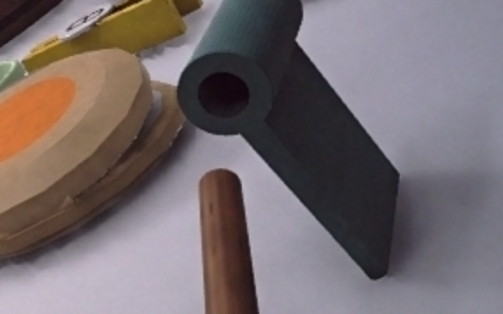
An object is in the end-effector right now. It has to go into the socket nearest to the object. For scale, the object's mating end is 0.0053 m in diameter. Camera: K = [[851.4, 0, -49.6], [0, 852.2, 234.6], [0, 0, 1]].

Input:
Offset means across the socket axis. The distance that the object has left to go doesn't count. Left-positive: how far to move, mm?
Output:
4 mm

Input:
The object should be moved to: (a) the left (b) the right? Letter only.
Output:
a

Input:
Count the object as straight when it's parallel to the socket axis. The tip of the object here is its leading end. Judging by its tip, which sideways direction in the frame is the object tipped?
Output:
Left

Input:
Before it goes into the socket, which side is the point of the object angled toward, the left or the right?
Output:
It's angled toward the left.

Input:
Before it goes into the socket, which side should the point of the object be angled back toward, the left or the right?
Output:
It should be angled back toward the right.

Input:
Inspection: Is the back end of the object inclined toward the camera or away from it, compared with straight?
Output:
The back end is inclined 3° toward the camera.

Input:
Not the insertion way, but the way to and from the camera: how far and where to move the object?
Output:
5 mm farther from the camera
